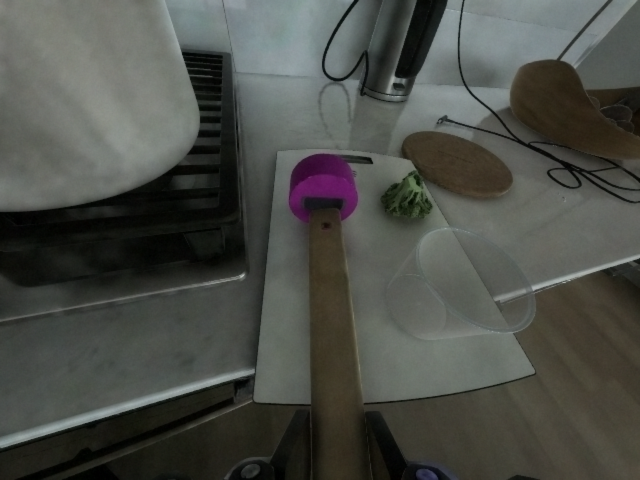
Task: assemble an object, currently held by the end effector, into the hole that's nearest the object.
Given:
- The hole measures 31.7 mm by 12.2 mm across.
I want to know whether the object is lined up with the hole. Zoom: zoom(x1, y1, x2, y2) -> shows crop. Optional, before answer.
zoom(240, 160, 390, 310)
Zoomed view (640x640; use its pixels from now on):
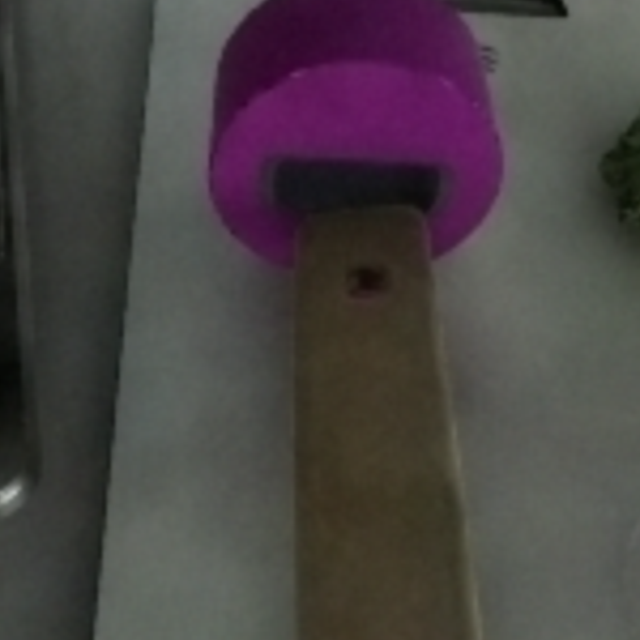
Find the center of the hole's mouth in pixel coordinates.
(356, 187)
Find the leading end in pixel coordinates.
(360, 215)
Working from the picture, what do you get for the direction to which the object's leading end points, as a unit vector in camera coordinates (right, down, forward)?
[-0.03, -0.81, 0.59]
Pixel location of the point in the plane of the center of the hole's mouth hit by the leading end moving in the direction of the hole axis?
(360, 215)
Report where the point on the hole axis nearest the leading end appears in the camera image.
(356, 188)
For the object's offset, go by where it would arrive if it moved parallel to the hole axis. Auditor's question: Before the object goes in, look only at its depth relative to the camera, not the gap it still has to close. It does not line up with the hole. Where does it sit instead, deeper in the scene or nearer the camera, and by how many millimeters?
Deeper in the scene, 7.4 mm
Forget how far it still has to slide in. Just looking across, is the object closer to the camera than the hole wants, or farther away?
farther away
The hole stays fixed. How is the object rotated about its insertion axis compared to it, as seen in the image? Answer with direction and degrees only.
counterclockwise 12.8 degrees
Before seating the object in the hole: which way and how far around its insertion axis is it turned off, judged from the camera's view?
counterclockwise 12.8°
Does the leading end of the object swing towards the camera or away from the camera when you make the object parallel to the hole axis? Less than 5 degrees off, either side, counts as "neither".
neither
